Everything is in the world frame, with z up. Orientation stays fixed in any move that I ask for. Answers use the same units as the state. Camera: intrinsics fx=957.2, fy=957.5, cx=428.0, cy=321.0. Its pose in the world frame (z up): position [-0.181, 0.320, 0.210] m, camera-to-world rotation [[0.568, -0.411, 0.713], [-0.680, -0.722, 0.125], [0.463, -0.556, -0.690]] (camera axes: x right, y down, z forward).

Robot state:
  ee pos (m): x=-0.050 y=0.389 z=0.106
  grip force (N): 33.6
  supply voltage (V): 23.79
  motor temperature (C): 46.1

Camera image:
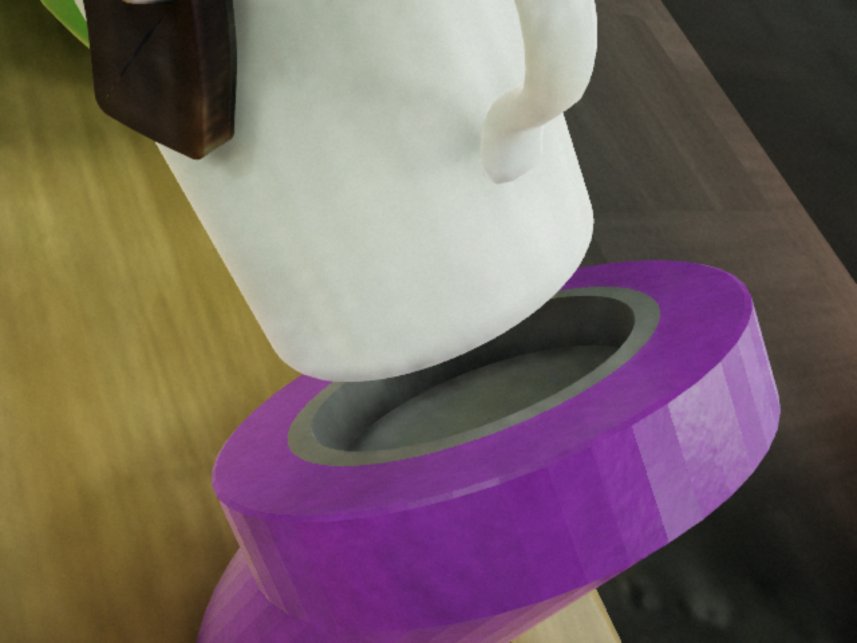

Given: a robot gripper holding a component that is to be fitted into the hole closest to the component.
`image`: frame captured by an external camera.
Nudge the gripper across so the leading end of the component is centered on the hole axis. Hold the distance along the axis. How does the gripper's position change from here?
x=0.000 y=0.000 z=0.001
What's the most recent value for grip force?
33.6 N
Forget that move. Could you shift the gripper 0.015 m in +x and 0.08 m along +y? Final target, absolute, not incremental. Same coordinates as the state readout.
x=-0.035 y=0.469 z=0.106
